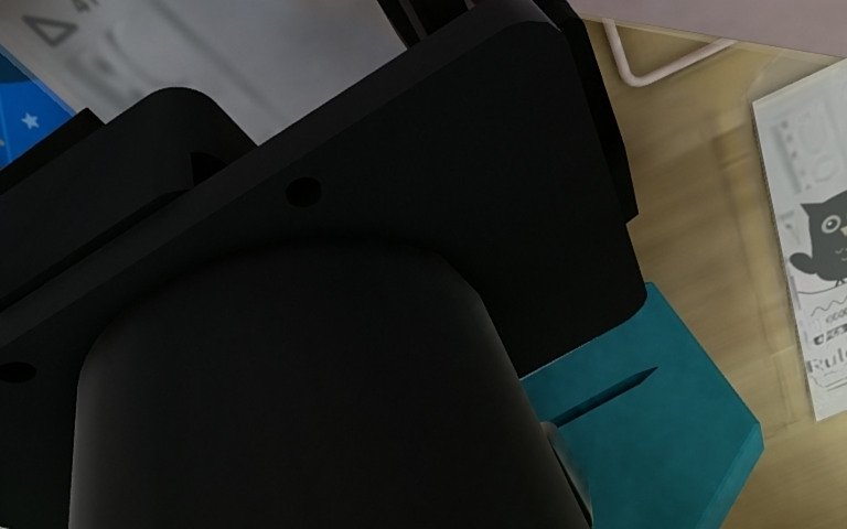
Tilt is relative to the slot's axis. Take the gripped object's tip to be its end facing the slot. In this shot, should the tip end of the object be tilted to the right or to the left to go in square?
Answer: It should be tilted to the left.
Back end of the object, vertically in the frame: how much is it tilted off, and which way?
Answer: 8°, up
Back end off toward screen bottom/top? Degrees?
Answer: Toward screen top, 8°
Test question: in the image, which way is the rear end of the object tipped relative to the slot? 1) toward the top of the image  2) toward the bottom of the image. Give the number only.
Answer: 1
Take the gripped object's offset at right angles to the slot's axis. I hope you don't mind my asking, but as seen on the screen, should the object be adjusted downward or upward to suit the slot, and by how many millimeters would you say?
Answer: Downward, 17.4 mm
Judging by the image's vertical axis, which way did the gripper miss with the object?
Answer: Up
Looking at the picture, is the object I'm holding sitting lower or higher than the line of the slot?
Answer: higher
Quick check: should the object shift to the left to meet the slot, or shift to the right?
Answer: It should shift to the right.
